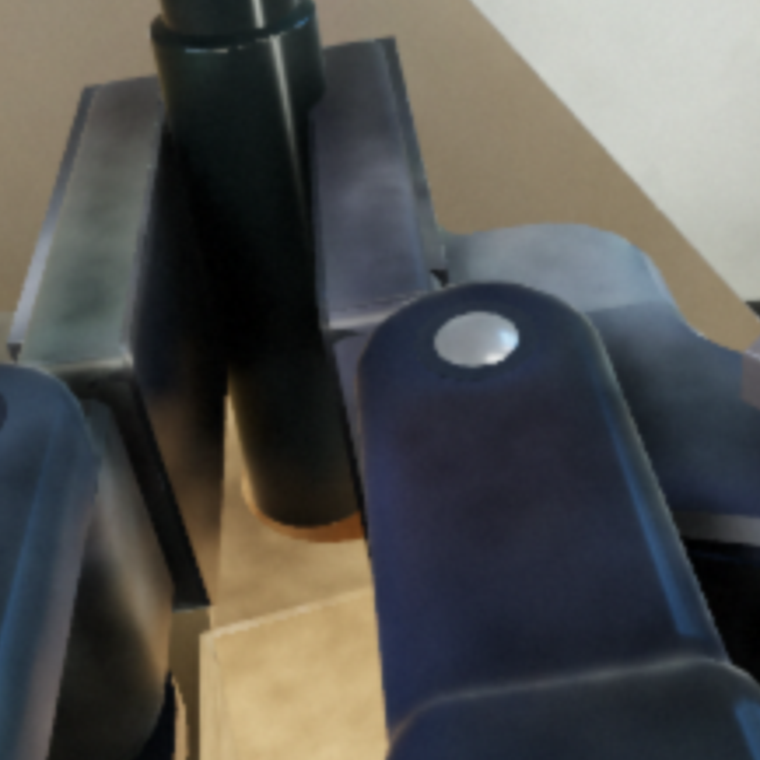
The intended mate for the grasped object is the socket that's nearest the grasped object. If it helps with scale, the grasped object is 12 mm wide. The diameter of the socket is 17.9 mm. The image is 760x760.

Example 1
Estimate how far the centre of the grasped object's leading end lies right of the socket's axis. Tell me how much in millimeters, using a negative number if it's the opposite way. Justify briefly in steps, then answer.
Leading end at [316, 480], socket at [339, 469]
Gap along the axis ≈ 0.9 mm
Pushed straight in, it lands at [317, 487]
Its miss has a component of 23.7 px left
Scale that way ≈ 11.09 px/mm
Offset = 23.7 / 11.09 = 2.1 mm
So: -2.1

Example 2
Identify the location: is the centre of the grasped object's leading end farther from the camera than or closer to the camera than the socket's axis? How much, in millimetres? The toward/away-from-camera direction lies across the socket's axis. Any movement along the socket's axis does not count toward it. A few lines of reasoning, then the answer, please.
Leading end at [316, 480], socket at [339, 469]
Gap along the axis ≈ 0.9 mm
Pushed straight in, it lands at [317, 487]
Its miss has a component of 14.6 px closer to the camera
Scale that way ≈ 7.62 px/mm
Offset = 14.6 / 7.62 = 1.9 mm
So: closer, 1.9 mm

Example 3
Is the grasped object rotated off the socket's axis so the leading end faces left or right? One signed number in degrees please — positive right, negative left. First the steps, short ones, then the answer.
Leading end at [316, 480]
30 mm back along its center line: [264, 190]
If it were straight, that would be at [275, 186]
The difference has a component of 11.3 px left
At about 13.04 px/mm, that's 11.3 / 13.04 = 0.9 mm
Its tail end leans asin(0.9 / 30) = 2° that way, so its leading end points right
So: 2
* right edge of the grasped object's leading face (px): [382, 468]
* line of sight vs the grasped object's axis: 47°
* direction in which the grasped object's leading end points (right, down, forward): [0.11, 0.86, 0.49]
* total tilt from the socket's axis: 2°
